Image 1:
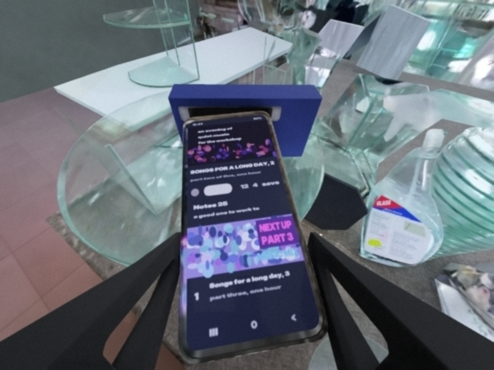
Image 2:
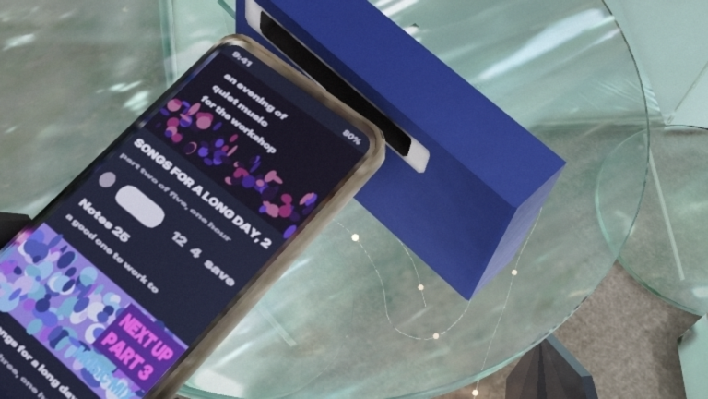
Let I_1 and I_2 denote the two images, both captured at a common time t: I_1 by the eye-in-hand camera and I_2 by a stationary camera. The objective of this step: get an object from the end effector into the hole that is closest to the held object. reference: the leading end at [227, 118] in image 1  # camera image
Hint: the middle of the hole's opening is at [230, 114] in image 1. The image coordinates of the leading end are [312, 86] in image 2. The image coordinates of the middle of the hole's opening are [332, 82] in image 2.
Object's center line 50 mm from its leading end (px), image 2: [212, 189]
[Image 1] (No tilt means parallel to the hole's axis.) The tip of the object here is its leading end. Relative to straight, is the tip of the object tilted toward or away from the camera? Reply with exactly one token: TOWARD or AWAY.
TOWARD
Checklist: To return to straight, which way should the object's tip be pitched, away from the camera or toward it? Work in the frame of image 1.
The tip should be pitched 11° away from the camera.
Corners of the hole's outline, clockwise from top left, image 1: [187, 107], [272, 107], [271, 119], [190, 120]
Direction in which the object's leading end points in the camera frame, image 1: [-0.14, -0.88, 0.45]
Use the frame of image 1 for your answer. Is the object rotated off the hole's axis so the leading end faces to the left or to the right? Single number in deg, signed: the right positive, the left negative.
-6
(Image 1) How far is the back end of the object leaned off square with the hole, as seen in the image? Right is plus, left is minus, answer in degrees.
6°
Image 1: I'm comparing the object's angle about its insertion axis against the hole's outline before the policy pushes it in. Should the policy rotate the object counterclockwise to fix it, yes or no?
No.
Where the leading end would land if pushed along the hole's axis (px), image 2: [325, 78]
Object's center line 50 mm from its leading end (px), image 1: [233, 166]
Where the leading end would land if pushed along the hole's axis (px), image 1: [227, 114]
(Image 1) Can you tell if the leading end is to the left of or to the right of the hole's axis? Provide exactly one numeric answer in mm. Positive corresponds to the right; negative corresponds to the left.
-3.3
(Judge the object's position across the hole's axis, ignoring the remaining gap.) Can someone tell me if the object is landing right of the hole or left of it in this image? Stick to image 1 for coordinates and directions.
It's landing left of it.
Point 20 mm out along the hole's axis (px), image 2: [289, 113]
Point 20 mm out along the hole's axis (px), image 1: [231, 127]
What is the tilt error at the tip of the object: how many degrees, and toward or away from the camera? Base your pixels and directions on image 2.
7° toward the camera
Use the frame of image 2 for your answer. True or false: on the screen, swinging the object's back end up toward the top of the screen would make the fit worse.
False
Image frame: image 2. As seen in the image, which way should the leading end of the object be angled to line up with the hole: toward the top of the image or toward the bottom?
bottom
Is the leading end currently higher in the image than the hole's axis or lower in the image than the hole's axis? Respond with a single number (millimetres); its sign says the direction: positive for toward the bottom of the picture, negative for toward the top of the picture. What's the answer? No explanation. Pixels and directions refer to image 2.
-2.7
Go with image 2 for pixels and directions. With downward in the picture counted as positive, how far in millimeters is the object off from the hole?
-2.7 mm
